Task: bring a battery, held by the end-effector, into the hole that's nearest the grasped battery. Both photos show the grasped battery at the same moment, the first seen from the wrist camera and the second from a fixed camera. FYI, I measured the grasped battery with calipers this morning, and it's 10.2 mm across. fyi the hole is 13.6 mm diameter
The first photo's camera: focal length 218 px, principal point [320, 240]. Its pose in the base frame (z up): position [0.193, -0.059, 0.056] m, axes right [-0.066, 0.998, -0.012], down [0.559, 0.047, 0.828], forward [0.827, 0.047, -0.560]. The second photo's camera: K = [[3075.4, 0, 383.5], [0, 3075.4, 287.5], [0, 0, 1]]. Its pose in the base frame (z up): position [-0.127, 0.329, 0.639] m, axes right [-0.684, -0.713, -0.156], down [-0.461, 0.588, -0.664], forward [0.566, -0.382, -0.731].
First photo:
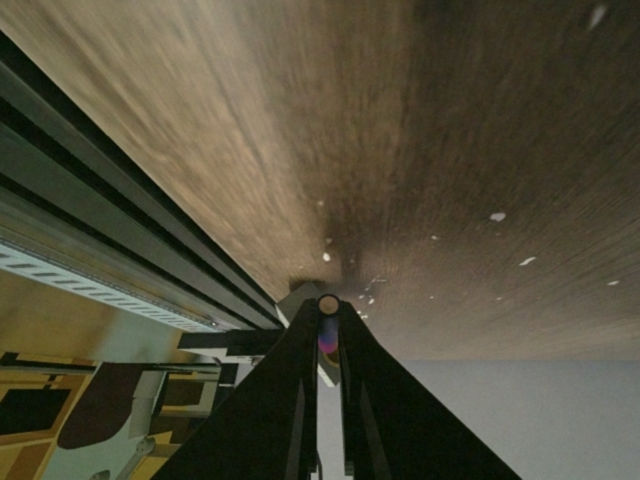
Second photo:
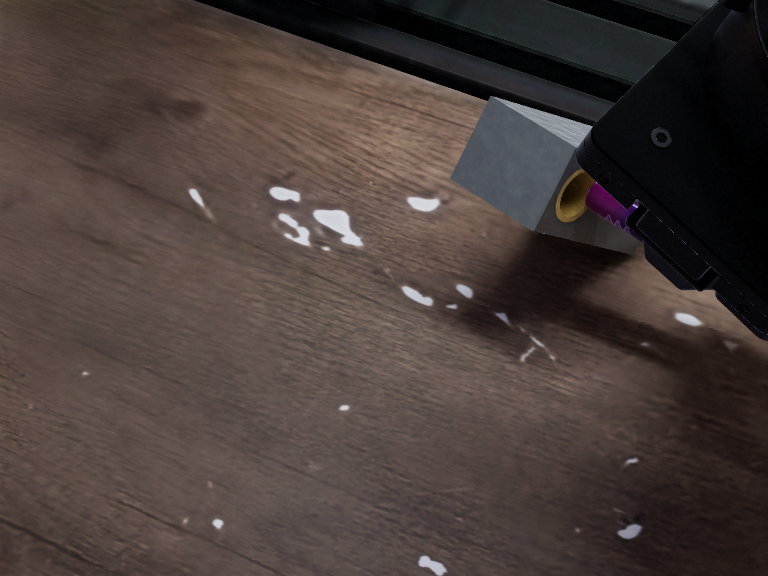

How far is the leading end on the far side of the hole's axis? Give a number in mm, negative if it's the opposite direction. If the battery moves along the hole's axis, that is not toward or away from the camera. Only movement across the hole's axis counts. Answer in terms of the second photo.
5.0
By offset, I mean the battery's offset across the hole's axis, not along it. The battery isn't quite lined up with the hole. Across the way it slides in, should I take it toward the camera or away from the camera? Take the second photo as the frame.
toward
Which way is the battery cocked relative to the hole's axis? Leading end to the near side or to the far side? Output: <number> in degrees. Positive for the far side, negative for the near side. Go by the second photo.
-10.6
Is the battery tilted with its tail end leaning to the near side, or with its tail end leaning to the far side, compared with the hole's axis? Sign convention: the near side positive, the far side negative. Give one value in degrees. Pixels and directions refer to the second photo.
-10.6
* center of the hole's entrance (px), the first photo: [338, 349]
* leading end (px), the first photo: [328, 343]
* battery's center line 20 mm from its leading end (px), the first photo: [328, 328]
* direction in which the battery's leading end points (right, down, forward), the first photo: [0.02, 0.69, 0.73]
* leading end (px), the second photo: [594, 190]
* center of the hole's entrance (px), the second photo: [577, 194]
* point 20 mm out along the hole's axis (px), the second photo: [631, 227]
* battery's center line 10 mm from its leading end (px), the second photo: [624, 209]
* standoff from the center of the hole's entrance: 0.9 mm
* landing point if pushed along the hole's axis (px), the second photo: [592, 189]
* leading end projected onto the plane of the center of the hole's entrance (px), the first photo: [327, 343]
